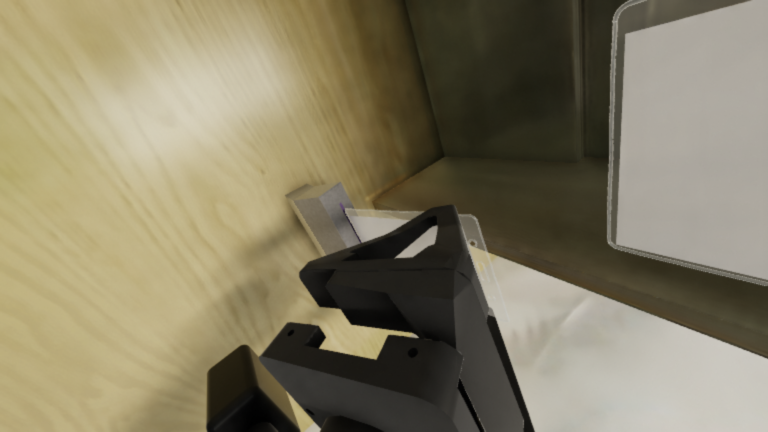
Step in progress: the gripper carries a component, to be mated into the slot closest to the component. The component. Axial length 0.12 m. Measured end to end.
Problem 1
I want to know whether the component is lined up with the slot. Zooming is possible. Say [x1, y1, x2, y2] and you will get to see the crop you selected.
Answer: [270, 112, 590, 432]
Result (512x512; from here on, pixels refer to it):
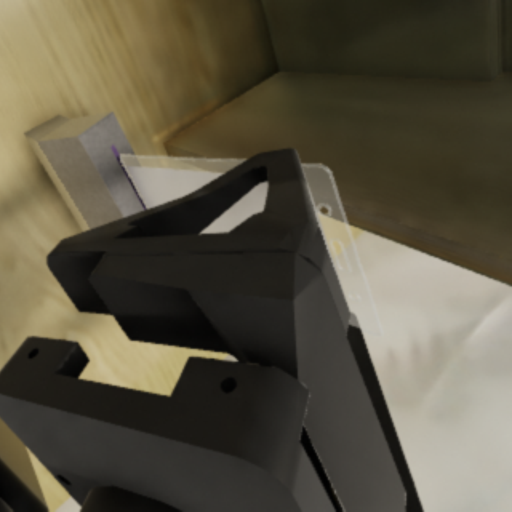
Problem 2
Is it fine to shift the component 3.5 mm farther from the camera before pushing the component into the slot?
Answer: No. Tilt the component's back end 4.5° up in the image and 5.9° farther from the camera, pivoting on its leading end. Then make that move, and guide it straight in.
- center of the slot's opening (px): [149, 214]
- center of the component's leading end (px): [149, 213]
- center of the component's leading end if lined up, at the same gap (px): [154, 214]
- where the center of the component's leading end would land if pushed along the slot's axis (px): [144, 213]
